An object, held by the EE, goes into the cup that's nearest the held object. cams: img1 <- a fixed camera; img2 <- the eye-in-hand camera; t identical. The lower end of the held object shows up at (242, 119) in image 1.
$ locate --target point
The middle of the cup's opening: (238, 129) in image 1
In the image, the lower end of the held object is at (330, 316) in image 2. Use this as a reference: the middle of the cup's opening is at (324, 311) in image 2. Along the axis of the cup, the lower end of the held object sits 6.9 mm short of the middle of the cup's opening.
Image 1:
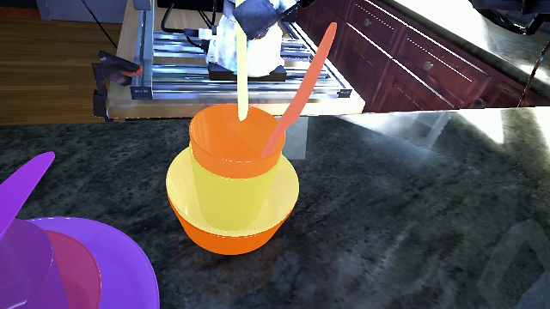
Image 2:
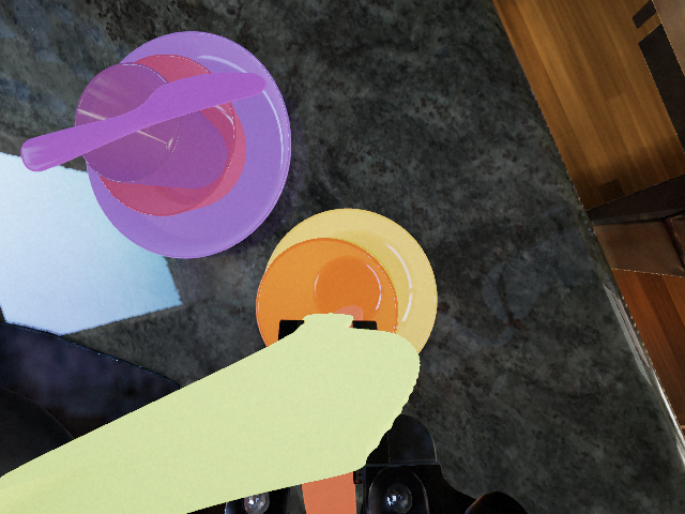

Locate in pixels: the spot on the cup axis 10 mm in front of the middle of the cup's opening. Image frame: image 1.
(239, 119)
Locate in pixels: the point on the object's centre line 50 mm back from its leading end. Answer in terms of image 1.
(240, 55)
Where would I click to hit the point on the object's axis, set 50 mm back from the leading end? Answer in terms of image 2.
(327, 321)
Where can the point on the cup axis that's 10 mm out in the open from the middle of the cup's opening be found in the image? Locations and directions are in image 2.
(320, 314)
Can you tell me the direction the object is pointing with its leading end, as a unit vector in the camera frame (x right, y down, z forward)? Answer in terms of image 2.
[-0.01, 0.13, 0.99]
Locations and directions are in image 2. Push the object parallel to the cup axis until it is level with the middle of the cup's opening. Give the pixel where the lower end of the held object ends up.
(333, 314)
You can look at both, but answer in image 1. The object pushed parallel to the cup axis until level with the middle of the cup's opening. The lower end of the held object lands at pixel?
(241, 126)
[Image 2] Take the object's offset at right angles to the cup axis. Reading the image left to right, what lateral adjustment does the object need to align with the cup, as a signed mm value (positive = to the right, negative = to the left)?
-4.5 mm
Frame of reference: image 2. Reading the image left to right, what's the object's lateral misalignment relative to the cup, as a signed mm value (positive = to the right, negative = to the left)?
+4.5 mm
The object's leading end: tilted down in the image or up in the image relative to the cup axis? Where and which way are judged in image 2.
down
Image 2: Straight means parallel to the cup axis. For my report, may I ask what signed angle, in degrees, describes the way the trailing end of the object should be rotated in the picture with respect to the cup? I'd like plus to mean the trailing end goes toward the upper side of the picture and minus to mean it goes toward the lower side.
-8.8°
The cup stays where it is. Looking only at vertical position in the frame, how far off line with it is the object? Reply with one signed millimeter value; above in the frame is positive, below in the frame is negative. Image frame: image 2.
-1.5 mm
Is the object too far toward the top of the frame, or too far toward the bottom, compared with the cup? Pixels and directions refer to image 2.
Too far toward the bottom
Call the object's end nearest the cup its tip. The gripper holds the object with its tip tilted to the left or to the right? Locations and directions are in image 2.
The tip is tilted to the left.
